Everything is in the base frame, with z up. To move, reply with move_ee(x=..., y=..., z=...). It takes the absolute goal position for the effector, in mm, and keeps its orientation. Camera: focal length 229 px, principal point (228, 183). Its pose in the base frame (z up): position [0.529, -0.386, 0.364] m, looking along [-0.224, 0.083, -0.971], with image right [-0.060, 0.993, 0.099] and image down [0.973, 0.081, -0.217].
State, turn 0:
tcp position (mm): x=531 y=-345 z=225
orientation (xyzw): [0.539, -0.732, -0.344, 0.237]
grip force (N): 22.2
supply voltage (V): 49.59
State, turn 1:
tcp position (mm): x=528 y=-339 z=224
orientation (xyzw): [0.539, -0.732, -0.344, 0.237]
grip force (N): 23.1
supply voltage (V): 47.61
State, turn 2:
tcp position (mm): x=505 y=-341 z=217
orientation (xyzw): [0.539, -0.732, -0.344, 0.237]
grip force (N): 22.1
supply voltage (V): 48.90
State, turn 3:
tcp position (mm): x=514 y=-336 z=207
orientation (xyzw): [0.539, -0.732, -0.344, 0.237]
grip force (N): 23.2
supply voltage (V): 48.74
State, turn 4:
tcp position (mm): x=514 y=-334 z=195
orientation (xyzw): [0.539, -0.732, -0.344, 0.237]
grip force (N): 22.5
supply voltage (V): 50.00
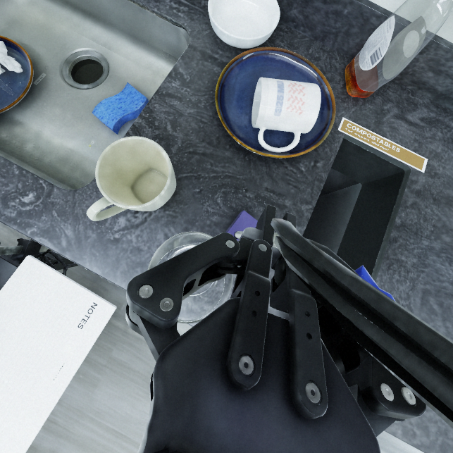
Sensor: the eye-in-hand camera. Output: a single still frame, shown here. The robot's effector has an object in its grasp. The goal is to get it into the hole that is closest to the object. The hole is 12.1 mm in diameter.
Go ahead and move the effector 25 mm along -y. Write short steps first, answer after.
Now at x=514 y=-334 z=195
Move by x=0 y=-25 z=0
x: 514 + 0 = 514
y: -334 - 25 = -359
z: 195 + 0 = 195
So: move_ee(x=514, y=-359, z=195)

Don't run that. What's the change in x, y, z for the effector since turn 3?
x=0 y=2 z=-12

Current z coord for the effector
195
